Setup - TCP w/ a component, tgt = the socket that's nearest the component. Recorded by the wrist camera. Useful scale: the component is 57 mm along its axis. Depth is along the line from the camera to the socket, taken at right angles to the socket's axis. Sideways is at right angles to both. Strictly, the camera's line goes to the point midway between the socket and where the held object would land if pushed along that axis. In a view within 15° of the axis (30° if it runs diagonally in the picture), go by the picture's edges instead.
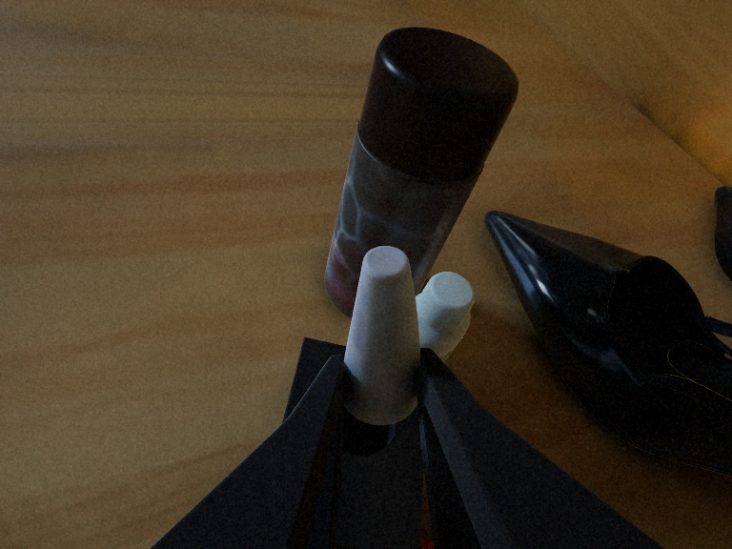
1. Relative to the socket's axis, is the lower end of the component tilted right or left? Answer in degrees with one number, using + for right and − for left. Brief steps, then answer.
Lower end at [379, 389]
50 mm back along its center line: [385, 281]
If it were straight, that would be at [436, 289]
The difference has a component of 48.5 px left
At about 4.94 px/mm, that's 48.5 / 4.94 = 9.8 mm
Its top leans asin(9.8 / 50) = 11° that way, so its lower end points right
Final answer: 11
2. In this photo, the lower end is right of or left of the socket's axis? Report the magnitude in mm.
0.9 mm right
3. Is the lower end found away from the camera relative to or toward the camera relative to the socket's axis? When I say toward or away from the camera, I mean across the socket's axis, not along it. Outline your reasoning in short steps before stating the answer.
Lower end at [379, 389], socket at [359, 419]
Gap along the axis ≈ 20.6 mm
Pushed straight in, it lands at [365, 414]
Its miss has a component of 6.7 px away from the camera
Scale that way ≈ 2.92 px/mm
Offset = 6.7 / 2.92 = 2.3 mm
Final answer: away
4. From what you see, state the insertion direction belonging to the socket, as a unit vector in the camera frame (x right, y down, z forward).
[-0.21, 0.61, 0.76]
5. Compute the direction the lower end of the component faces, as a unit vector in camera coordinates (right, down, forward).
[0.00, 0.64, 0.76]
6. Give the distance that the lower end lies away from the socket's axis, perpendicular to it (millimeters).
2.5
